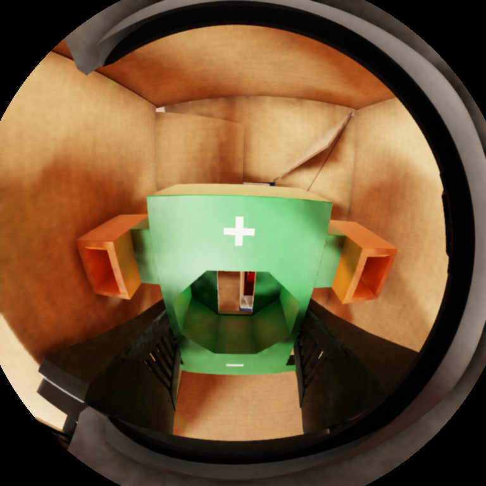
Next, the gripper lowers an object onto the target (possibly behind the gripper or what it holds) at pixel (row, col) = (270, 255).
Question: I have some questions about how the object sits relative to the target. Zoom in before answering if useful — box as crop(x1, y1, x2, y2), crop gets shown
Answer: crop(140, 120, 350, 330)
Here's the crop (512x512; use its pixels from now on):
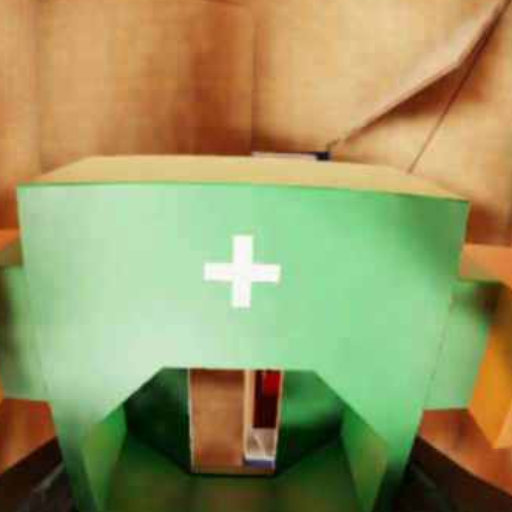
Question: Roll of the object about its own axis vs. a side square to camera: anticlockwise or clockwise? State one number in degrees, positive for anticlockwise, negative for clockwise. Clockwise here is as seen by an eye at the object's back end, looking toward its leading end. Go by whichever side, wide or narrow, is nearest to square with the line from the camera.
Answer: -1
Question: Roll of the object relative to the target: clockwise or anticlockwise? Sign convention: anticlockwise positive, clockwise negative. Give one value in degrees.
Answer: -1
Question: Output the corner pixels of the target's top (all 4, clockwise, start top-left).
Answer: [255, 289], [319, 291], [304, 430], [250, 430]
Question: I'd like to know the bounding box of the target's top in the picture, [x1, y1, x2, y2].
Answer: [250, 289, 319, 430]
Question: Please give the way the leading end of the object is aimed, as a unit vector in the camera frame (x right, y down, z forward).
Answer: [-0.03, -0.40, 0.92]
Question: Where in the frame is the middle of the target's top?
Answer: [282, 366]
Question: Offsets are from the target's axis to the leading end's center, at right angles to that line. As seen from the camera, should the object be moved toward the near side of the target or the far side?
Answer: far
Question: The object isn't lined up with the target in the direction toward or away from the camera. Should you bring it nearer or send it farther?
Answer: Farther
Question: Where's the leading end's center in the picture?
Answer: [234, 387]
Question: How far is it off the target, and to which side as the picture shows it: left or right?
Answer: 11.7 mm to the left
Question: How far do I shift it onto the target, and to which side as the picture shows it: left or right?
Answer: 11.7 mm to the right
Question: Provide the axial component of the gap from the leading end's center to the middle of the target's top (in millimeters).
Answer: 14.8 mm
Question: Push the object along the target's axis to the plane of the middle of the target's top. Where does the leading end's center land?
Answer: [235, 354]
